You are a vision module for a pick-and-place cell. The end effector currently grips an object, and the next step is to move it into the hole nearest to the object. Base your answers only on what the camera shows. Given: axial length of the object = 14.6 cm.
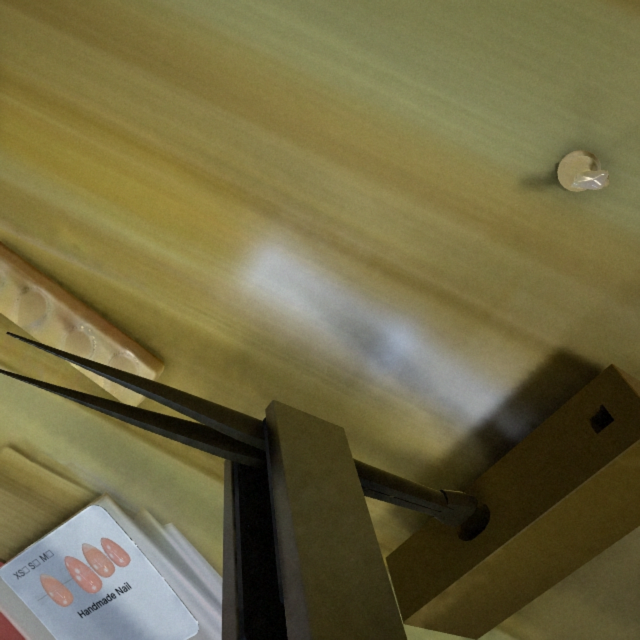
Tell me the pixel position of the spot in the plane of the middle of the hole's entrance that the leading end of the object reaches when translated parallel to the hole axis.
(469, 513)

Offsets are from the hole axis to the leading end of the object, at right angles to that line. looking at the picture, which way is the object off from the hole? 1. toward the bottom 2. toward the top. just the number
2

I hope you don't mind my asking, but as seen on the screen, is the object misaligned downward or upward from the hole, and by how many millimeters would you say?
Upward, 2.2 mm

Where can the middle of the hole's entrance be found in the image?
(473, 522)

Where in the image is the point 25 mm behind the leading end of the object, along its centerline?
(409, 493)

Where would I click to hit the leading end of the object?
(466, 512)

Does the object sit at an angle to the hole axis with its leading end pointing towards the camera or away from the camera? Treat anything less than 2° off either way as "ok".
ok

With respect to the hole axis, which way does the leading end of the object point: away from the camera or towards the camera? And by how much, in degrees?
1° towards

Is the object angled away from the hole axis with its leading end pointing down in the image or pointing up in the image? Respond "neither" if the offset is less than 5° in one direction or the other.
neither

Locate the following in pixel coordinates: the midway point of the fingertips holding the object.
(284, 447)

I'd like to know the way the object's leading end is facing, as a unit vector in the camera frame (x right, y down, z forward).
[0.81, 0.39, 0.45]

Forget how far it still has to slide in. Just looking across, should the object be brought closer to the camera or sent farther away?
closer

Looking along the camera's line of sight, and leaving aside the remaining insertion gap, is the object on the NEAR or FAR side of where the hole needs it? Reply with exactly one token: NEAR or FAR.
FAR

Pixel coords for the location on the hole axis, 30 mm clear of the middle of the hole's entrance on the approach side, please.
(405, 499)
